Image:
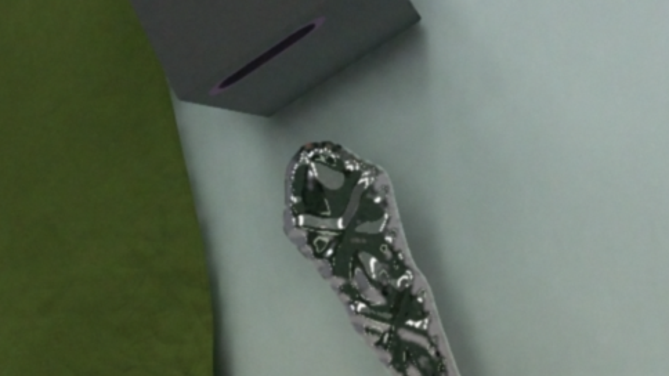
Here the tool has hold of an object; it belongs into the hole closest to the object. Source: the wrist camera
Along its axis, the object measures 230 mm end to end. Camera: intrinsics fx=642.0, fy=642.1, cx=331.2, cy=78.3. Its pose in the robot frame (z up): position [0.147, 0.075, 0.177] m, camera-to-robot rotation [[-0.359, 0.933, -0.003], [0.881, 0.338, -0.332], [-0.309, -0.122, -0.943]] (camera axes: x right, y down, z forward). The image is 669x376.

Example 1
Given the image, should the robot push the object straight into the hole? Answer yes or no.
No. Shift the object 2.2 mm right. Then guide it straight in.
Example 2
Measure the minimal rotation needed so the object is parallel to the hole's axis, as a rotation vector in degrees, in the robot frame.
[1, -1, -1]
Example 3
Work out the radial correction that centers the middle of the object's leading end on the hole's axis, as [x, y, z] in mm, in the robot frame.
[-1.7, 1.3, -0.4]
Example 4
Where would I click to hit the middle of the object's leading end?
(303, 146)
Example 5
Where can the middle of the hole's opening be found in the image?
(266, 56)
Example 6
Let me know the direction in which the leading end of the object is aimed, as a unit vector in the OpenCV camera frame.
[-0.49, -0.84, 0.24]
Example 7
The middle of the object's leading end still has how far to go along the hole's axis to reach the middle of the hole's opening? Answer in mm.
22.2 mm
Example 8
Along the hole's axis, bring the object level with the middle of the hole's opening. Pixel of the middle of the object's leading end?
(257, 61)
